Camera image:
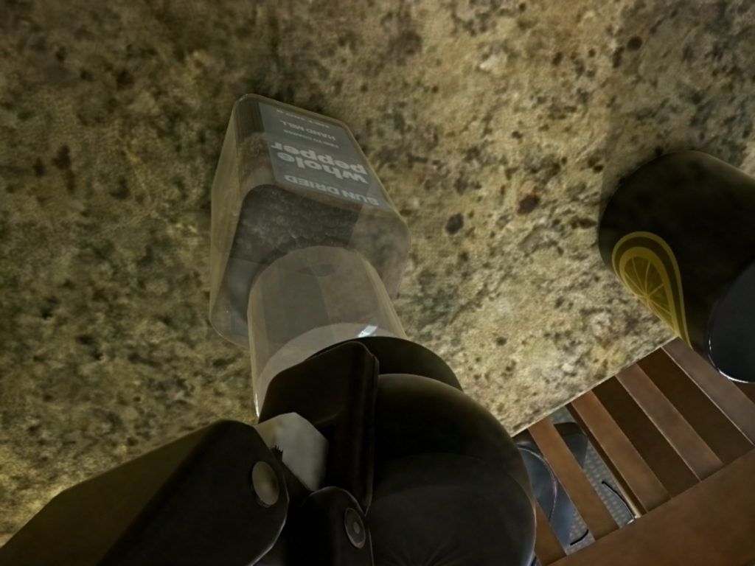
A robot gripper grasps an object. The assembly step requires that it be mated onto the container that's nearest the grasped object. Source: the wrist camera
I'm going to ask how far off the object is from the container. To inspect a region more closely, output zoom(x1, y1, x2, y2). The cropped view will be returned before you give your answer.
zoom(140, 106, 600, 566)
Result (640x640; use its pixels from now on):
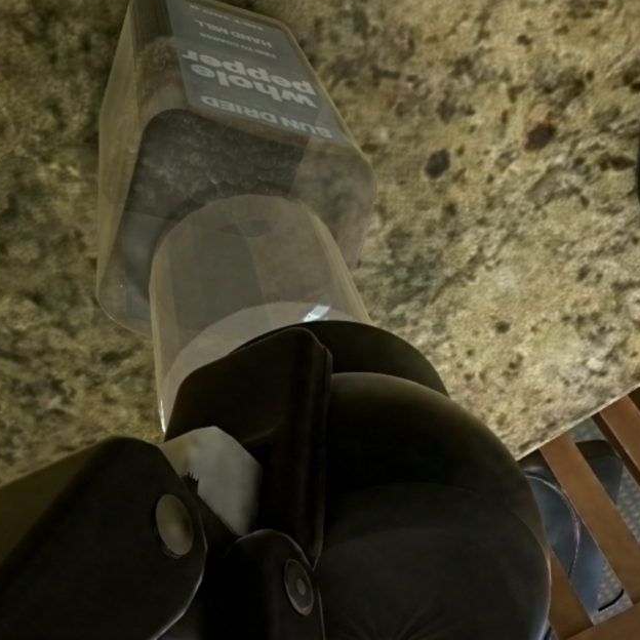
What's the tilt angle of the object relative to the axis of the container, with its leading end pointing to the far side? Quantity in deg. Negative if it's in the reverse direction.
+6
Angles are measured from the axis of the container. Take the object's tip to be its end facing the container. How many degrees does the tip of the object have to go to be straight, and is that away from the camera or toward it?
6°, toward the camera
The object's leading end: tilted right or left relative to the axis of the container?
Left
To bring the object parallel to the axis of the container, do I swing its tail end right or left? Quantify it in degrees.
2° left
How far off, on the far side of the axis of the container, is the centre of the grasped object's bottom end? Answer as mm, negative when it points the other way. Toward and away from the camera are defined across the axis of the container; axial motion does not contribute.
-0.1
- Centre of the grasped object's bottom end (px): (314, 446)
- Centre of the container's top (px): (278, 400)
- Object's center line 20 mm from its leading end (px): (341, 527)
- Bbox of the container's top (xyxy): [158, 301, 390, 488]
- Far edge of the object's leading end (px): (342, 551)
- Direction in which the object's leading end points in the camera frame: [-0.22, -0.39, 0.89]
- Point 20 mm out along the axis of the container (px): (298, 479)
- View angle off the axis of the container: 40°
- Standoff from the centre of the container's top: 14.0 mm
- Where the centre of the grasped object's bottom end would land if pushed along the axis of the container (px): (298, 393)
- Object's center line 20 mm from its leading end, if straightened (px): (340, 538)
